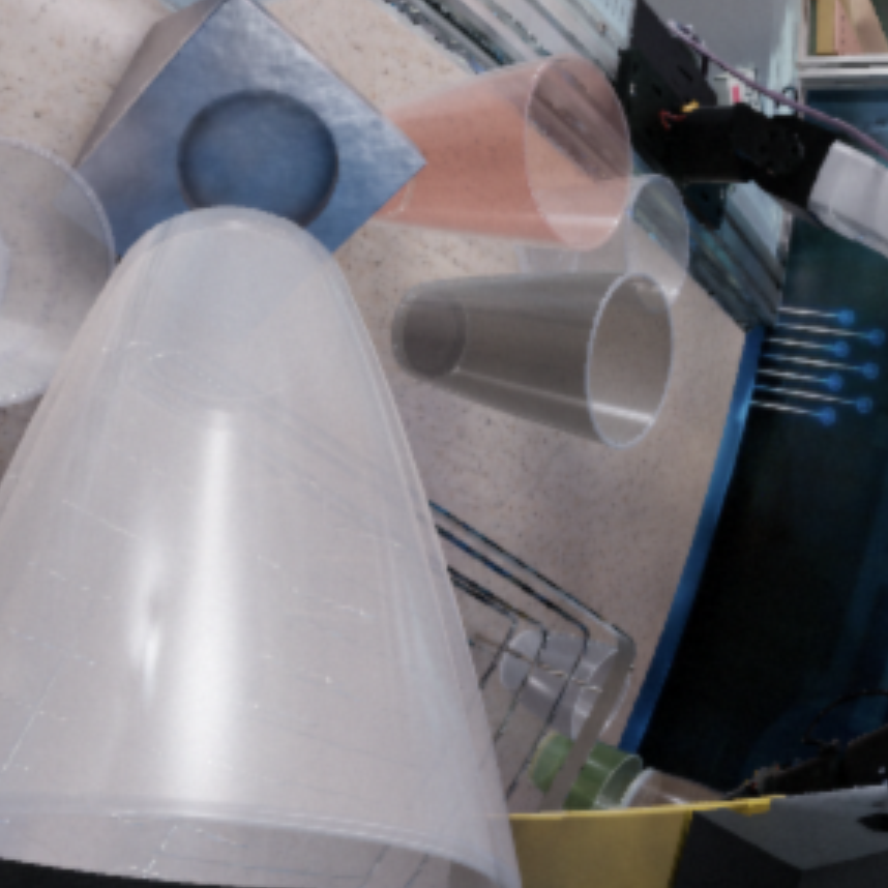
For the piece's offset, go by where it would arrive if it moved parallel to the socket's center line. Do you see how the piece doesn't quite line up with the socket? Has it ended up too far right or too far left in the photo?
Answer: It's ended up too far left.

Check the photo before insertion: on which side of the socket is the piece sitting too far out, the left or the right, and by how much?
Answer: The left, 8 mm

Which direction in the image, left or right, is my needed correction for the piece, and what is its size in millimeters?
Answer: Right, 8 mm

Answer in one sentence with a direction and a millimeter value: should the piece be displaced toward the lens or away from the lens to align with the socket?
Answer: It should be displaced 6 mm away from the lens.

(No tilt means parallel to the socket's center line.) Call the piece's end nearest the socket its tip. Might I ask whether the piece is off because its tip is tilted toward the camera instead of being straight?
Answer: Yes

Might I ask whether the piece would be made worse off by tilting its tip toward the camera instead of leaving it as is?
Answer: Yes
